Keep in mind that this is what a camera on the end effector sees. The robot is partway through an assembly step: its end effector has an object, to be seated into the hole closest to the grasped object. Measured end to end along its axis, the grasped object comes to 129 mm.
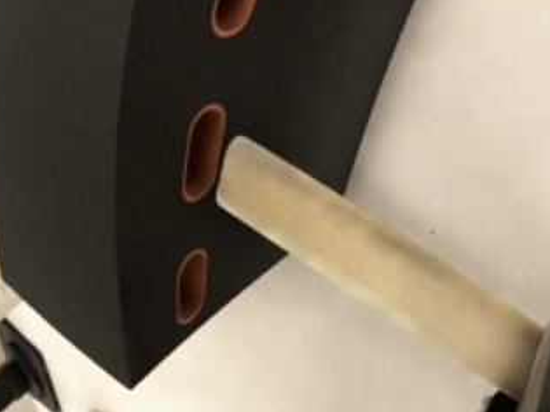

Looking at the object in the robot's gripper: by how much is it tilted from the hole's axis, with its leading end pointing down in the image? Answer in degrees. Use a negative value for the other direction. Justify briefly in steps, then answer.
Leading end at [227, 168]
50 mm back along its center line: [488, 339]
If it were straight, that would be at [505, 308]
The difference has a component of 35.5 px down in the image
At about 6.87 px/mm, that's 35.5 / 6.87 = 5.2 mm
Its rear end leans asin(5.2 / 50) = 6° that way, so its leading end points up in the image
=> -6

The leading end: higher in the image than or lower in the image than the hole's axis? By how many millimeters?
lower, 0.5 mm

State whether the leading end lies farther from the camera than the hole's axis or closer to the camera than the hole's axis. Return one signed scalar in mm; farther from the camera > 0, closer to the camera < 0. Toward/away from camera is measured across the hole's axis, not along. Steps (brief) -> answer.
Leading end at [227, 168], hole at [203, 154]
Gap along the axis ≈ 3.3 mm
Pushed straight in, it lands at [213, 161]
Its miss has a component of 12.2 px farther from the camera
Scale that way ≈ 3.34 px/mm
Offset = 12.2 / 3.34 = 3.7 mm
=> 3.7

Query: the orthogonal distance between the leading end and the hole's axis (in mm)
3.7 mm
